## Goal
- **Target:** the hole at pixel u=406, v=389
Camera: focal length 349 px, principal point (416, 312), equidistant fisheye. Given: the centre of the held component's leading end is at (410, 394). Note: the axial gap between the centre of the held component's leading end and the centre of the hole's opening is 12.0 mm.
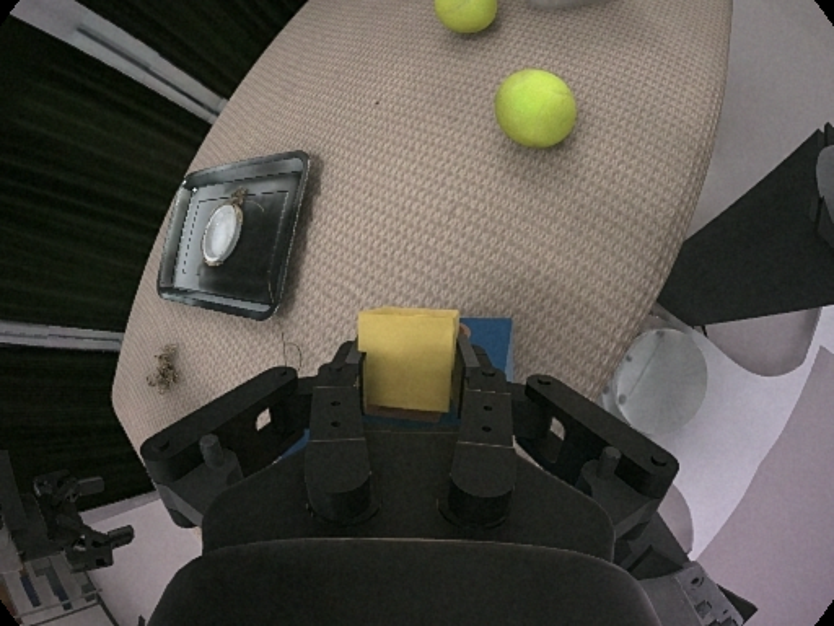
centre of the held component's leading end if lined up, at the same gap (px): (403, 369)
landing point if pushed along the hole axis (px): (414, 415)
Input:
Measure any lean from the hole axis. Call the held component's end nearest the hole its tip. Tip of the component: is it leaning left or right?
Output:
Left.
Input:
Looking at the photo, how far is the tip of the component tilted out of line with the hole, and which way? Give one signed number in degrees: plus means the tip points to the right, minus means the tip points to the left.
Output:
-11°
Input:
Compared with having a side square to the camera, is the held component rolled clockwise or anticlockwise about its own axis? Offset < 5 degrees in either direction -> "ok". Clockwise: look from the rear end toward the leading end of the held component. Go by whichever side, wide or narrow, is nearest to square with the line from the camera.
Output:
clockwise
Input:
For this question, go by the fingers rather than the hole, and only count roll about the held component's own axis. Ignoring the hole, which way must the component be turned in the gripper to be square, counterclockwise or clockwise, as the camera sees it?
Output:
It must be turned counterclockwise in the gripper.
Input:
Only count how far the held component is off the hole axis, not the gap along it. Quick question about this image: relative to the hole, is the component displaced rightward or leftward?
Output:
It's displaced rightward.
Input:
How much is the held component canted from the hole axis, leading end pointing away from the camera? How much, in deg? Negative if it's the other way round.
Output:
-18
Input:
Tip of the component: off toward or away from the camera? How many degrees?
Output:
Toward, 18°
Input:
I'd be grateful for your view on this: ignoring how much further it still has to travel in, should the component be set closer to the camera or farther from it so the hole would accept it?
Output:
farther
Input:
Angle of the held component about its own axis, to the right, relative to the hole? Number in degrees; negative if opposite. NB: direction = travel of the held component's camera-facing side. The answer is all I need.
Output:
9
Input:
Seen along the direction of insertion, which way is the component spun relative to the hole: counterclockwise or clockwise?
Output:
It's spun counterclockwise.
